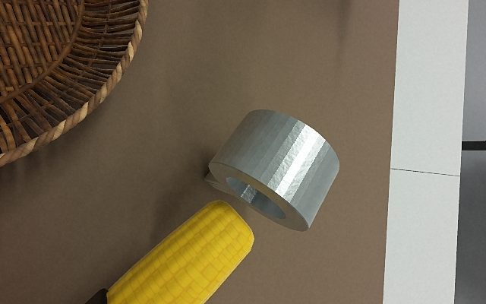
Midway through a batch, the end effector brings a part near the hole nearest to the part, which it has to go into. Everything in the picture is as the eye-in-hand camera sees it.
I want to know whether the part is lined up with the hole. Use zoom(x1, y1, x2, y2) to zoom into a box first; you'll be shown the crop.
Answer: zoom(110, 64, 350, 304)
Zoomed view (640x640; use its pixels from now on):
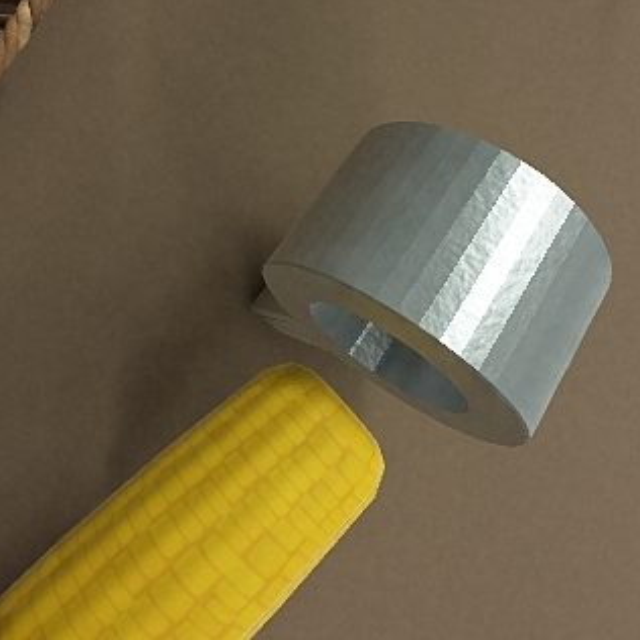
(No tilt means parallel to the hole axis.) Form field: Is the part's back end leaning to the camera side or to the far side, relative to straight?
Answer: The back end leans 2.9° to the far side.
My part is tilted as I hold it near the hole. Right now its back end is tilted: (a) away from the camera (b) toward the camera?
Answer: a
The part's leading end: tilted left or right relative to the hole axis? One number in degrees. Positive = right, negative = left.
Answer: 13.4
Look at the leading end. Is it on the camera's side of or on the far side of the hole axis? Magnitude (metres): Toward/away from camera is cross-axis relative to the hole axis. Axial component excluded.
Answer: Can't tell exactly from this view: probably between 0.0020 m to the far side and 0.0130 m to the far side. I'd look again from closer, or from another side.
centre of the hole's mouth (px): [385, 358]
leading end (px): [344, 405]
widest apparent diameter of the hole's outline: 188 px
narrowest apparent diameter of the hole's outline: 41 px
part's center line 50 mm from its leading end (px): [201, 543]
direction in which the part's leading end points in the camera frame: [0.73, -0.63, 0.25]
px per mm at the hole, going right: 3.6
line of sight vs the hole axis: 77.6 degrees
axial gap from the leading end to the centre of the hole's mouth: 0.0164 m
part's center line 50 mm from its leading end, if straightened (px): [233, 577]
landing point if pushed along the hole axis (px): [376, 356]
